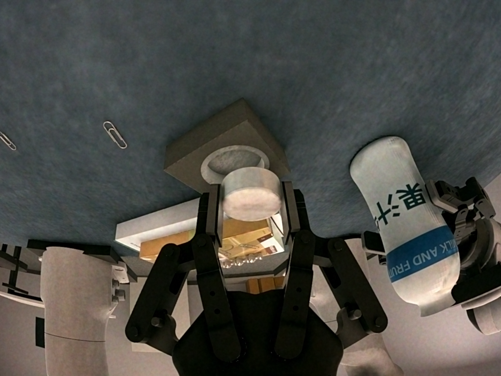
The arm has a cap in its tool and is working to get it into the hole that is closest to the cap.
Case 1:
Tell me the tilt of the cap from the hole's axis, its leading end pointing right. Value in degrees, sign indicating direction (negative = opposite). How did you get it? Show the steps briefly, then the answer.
Leading end at x=250, y=186
10 mm back along its center line: x=251, y=198
If it were straight, that would be at x=252, y=198
The difference has a component of 1.5 px left
At about 1.49 px/mm, that's 1.5 / 1.49 = 1.0 mm
Its rear end leans asin(1.0 / 10) = 6° that way, so its leading end points right
=> +6

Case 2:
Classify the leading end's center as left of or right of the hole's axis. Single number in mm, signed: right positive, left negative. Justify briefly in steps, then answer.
Leading end at x=250, y=186, hole at x=235, y=169
Gap along the axis ≈ 12.9 mm
Pushed straight in, it lands at x=248, y=171
Its miss has a component of 12.4 px right
Scale that way ≈ 1.39 px/mm
Offset = 12.4 / 1.39 = 8.9 mm
=> +8.9

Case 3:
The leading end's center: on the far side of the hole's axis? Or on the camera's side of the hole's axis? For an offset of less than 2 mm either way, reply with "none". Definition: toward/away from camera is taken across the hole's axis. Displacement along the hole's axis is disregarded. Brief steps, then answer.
Leading end at x=250, y=186, hole at x=235, y=169
Gap along the axis ≈ 12.9 mm
Pushed straight in, it lands at x=248, y=171
Its miss has a component of 4.2 px away from the camera
Scale that way ≈ 0.85 px/mm
Offset = 4.2 / 0.85 = 4.9 mm
=> Far side

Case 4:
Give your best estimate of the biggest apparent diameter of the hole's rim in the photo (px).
58 px

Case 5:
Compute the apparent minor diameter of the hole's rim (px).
36 px

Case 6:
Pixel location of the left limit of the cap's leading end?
x=222, y=188

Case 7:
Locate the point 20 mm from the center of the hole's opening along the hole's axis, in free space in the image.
x=238, y=193

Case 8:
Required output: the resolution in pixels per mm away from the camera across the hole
0.9

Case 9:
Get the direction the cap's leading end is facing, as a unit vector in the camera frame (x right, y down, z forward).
[-0.04, -0.79, 0.61]
